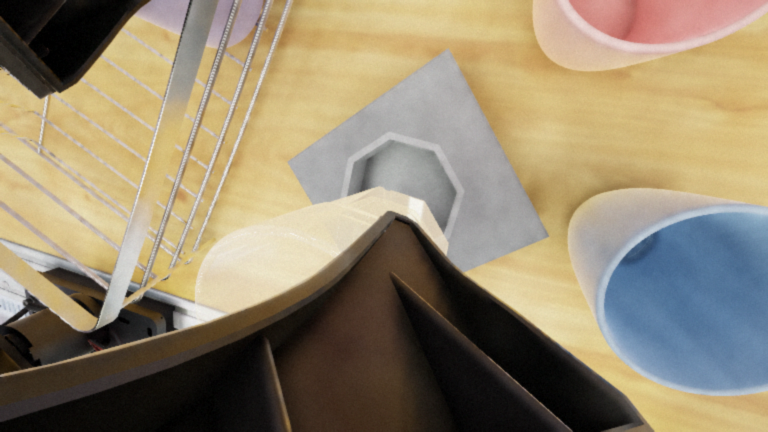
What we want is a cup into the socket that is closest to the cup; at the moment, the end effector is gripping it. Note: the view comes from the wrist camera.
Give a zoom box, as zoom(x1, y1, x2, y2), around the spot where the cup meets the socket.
zoom(270, 80, 550, 360)
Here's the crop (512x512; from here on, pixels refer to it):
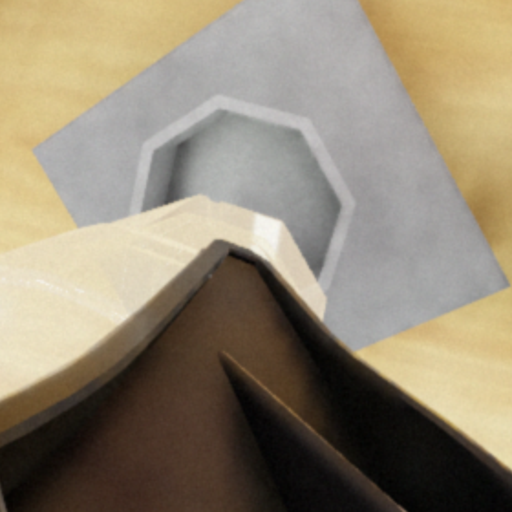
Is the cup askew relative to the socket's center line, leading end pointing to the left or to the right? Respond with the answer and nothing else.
right
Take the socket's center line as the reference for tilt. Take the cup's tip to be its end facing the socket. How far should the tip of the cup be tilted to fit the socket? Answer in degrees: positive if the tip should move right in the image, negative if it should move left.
-5°
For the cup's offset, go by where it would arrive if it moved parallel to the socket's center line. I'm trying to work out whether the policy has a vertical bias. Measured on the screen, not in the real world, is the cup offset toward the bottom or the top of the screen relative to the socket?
Bottom
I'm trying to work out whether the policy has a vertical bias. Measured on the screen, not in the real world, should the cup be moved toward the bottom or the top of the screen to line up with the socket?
Top
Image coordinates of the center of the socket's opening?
(234, 215)
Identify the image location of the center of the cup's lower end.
(218, 300)
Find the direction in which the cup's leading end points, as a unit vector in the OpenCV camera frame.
[0.35, -0.30, 0.89]
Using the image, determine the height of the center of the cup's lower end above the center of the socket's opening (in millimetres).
33.7 mm
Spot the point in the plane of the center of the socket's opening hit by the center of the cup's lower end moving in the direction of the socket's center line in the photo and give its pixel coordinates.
(242, 270)
